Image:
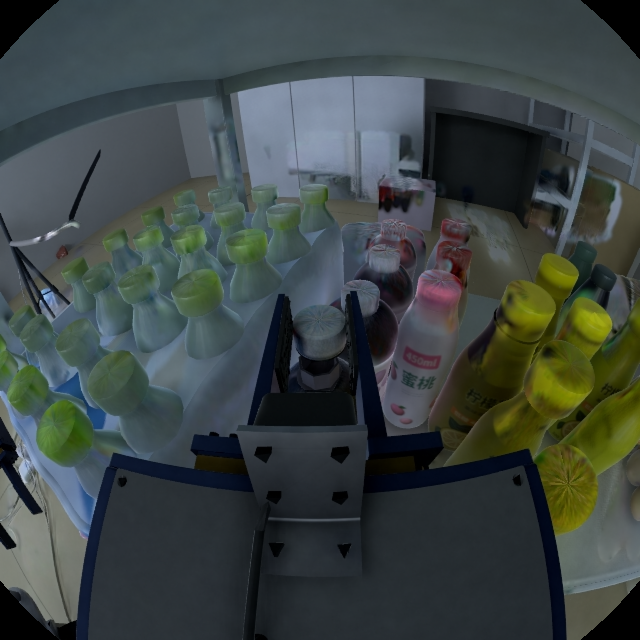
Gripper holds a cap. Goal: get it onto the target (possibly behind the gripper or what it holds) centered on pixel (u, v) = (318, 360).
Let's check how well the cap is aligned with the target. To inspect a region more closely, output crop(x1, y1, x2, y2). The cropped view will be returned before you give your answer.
crop(280, 310, 380, 410)
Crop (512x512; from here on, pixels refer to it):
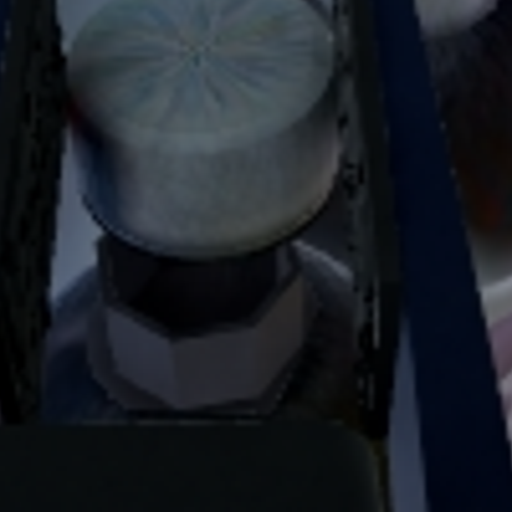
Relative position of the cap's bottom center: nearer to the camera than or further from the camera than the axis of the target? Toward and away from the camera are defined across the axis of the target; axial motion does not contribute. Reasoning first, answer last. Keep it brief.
Bottom at (208,163), target at (196,256)
Gap along the axis ≈ 11.5 mm
Pushed straight on, it lands at (214,225)
Its miss has a component of 29.1 px further from the camera
Scale that way ≈ 6.03 px/mm
Offset = 29.1 / 6.03 = 4.8 mm
So: further
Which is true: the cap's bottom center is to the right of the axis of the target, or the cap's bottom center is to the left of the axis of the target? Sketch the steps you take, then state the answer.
Bottom at (208,163), target at (196,256)
Gap along the axis ≈ 11.5 mm
Pushed straight on, it lands at (214,225)
Its miss has a component of 20.3 px to the right
Scale that way ≈ 7.95 px/mm
Offset = 20.3 / 7.95 = 2.6 mm
So: right
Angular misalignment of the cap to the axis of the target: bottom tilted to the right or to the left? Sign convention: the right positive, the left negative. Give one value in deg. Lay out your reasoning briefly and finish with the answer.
Bottom at (208,163)
10 mm back along its center line: (202,104)
If it were straight, that would be at (203,105)
The difference has a component of 0.4 px to the left
At about 8.59 px/mm, that's 0.4 / 8.59 = 0.0 mm
Its top leans asin(0.0 / 10) = 0° that way
So: 0
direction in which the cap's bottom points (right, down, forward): [0.07, 0.74, 0.67]
